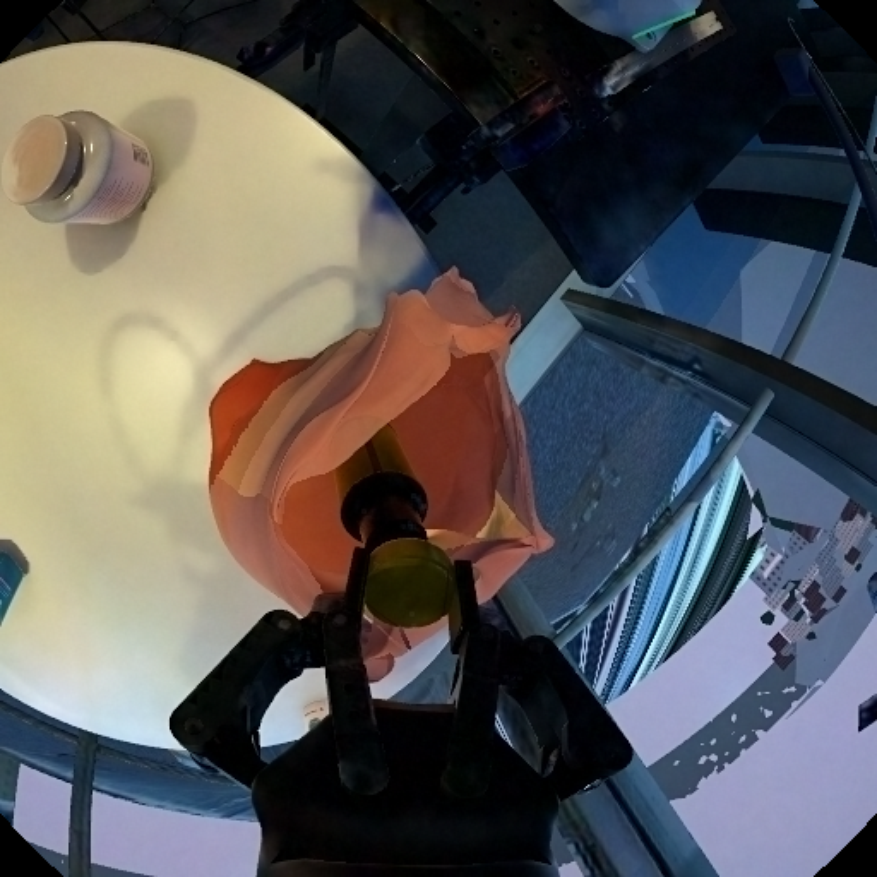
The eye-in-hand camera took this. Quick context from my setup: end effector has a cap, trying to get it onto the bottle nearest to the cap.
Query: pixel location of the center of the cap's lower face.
[409, 573]
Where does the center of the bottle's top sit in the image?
[396, 544]
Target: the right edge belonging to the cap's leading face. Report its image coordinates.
[452, 564]
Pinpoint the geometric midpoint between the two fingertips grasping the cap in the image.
[410, 568]
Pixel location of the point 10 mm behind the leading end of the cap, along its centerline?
[409, 588]
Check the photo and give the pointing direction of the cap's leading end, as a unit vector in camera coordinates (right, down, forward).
[-0.06, -0.36, 0.93]
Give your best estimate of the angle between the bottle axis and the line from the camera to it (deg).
45
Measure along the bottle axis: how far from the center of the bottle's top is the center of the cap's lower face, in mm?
25 mm
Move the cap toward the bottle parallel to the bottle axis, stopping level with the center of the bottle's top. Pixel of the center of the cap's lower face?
[396, 537]
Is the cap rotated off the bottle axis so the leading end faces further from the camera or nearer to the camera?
further
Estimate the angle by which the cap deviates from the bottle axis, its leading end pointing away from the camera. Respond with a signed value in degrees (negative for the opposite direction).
10
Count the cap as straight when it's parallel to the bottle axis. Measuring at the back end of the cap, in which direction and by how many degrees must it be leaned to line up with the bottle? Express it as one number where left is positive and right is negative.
-13°
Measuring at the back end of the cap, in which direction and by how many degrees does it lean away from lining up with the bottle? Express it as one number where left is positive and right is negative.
+13°
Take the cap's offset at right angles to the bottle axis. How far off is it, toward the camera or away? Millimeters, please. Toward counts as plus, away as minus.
+4 mm
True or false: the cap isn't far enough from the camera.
True
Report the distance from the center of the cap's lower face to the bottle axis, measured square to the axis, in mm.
5
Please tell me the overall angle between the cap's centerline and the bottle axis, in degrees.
16
